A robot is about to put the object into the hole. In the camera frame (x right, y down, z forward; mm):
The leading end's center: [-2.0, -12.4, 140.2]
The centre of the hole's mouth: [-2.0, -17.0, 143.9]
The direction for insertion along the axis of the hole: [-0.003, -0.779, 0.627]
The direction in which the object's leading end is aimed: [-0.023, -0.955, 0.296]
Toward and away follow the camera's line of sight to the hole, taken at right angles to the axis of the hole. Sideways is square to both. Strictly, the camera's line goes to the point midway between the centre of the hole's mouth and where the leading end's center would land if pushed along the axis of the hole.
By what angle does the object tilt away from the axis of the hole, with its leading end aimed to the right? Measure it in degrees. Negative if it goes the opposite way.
-2

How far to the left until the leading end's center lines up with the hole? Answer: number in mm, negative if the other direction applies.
-0.1

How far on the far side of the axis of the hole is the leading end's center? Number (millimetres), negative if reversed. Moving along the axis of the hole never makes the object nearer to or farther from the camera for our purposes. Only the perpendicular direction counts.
0.0

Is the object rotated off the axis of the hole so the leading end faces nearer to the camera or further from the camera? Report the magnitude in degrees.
nearer, 22 degrees
